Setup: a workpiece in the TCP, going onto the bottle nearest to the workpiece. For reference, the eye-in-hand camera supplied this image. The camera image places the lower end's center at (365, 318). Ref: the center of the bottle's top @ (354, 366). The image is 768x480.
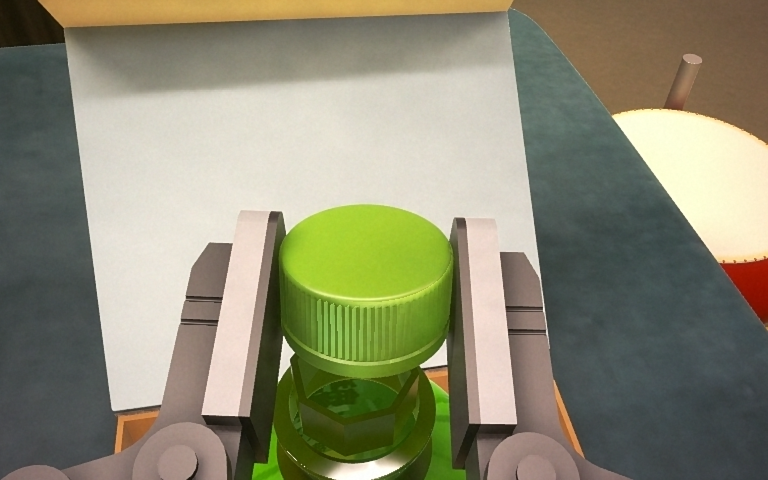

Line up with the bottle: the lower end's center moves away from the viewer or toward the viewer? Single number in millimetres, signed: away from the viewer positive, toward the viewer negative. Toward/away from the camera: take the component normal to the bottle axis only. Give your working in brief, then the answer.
Lower end at (365, 318), bottle at (354, 366)
Gap along the axis ≈ 12.2 mm
Pushed straight on, it lands at (365, 356)
Its miss has a component of 10.2 px away from the viewer
Scale that way ≈ 4.4 px/mm
Offset = 10.2 / 4.4 = 2.3 mm
=> -2.3
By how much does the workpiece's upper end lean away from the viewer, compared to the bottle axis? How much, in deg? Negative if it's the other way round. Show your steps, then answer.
Lower end at (365, 318)
10 mm back along its center line: (366, 274)
If it were straight, that would be at (366, 282)
The difference has a component of 9.4 px away from the viewer
At about 4.45 px/mm, that's 9.4 / 4.45 = 2.1 mm
Its upper end leans asin(2.1 / 10) = 12° that way, so its lower end points toward the viewer
=> 12
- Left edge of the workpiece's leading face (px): (281, 318)
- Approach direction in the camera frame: [-0.03, 0.69, 0.72]
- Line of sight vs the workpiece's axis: 49°
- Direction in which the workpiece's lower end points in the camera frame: [-0.02, 0.83, 0.56]
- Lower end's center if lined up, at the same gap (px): (353, 328)
